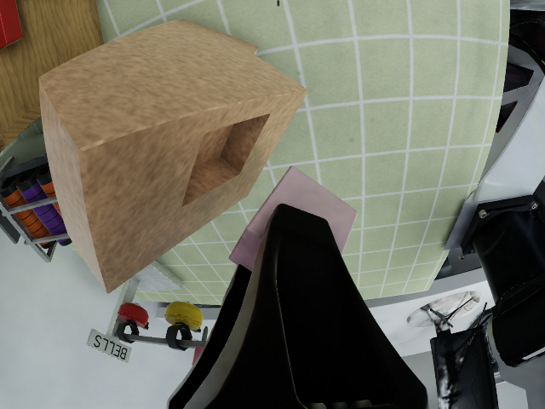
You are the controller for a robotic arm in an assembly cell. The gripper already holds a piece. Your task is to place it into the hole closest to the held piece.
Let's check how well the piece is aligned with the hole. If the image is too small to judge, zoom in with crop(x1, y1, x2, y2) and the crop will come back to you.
crop(150, 60, 360, 270)
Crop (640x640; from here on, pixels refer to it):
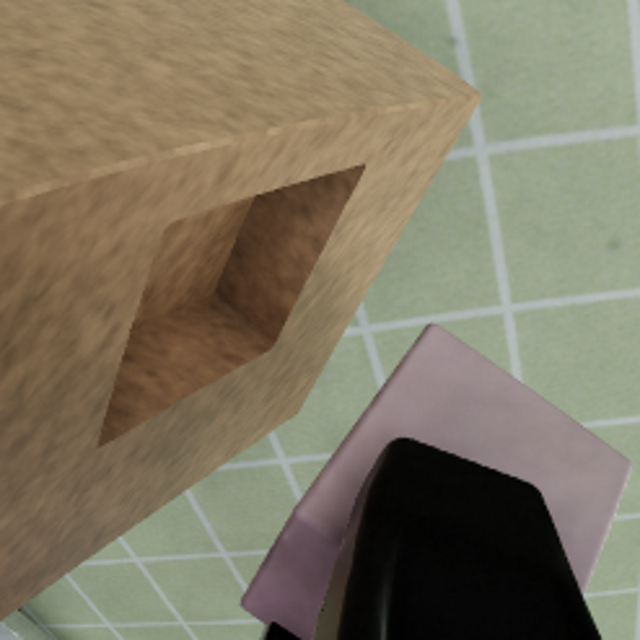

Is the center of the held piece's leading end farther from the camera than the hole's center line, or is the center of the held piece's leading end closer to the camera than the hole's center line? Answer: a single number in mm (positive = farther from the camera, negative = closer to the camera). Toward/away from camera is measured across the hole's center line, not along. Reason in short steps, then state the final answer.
Leading end at (329, 467), hole at (231, 300)
Gap along the axis ≈ 24.5 mm
Pushed straight in, it lands at (203, 352)
Its miss has a component of 14.0 px farther from the camera
Scale that way ≈ 2.7 px/mm
Offset = 14.0 / 2.7 = 5.2 mm
=> 5.2

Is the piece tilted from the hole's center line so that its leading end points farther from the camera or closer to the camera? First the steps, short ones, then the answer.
If it were straight, the piece would be seen about 81° from end-on
It's seen about 88° from end-on
Its rear end leans 88 - 81 = 7° farther from the camera, so its leading end points closer to the camera
=> Closer

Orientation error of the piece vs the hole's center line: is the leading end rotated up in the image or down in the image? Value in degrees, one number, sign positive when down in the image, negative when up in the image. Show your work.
Leading end at (329, 467)
10 mm back along its center line: (390, 509)
If it were straight, that would be at (384, 517)
The difference has a component of 9.8 px up in the image
At about 7.46 px/mm, that's 9.8 / 7.46 = 1.3 mm
Its rear end leans asin(1.3 / 10) = 7° that way, so its leading end points down in the image
=> 7

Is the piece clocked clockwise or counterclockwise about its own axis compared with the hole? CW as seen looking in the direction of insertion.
Counterclockwise

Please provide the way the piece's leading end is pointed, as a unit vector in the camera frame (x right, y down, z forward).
[-0.82, -0.57, 0.00]

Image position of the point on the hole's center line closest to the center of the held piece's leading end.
(364, 418)

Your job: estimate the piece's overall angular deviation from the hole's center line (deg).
11°
